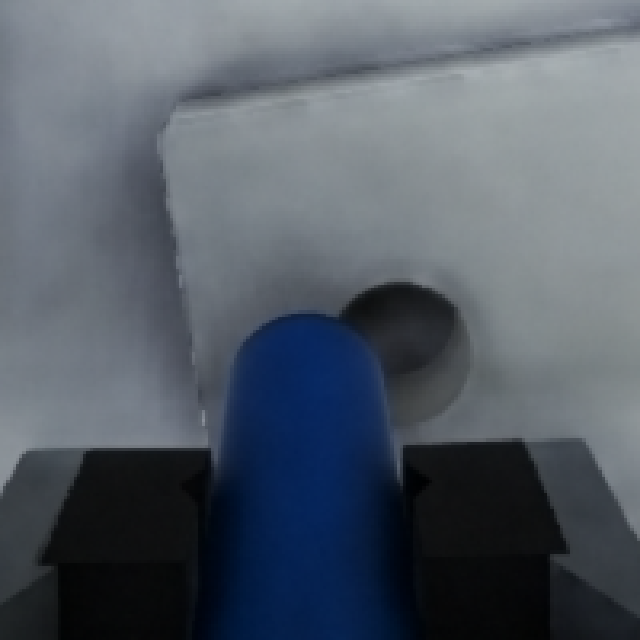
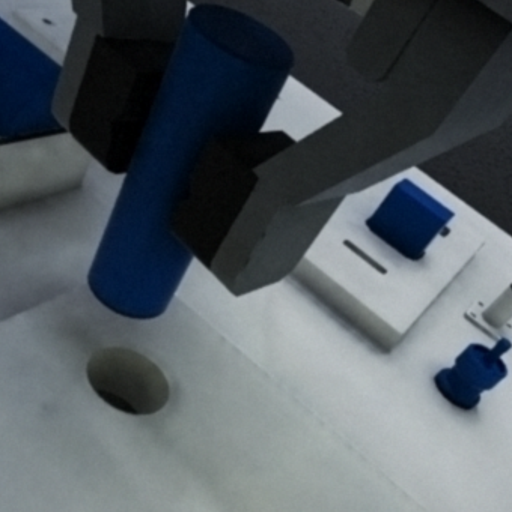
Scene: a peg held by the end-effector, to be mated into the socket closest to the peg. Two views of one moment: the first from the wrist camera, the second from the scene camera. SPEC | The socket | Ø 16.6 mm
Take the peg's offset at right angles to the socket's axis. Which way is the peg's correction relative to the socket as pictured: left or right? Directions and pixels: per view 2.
Right
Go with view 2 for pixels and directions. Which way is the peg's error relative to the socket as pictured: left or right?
Left
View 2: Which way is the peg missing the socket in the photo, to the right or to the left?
It's missing it to the left.
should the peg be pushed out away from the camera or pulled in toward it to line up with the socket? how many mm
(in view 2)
pulled in toward the camera, 7.6 mm
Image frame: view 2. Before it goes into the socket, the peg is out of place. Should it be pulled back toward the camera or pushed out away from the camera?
Pulled back
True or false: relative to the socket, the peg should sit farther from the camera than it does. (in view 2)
False
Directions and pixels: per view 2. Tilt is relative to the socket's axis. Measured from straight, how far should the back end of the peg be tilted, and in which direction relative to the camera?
4°, away from the camera
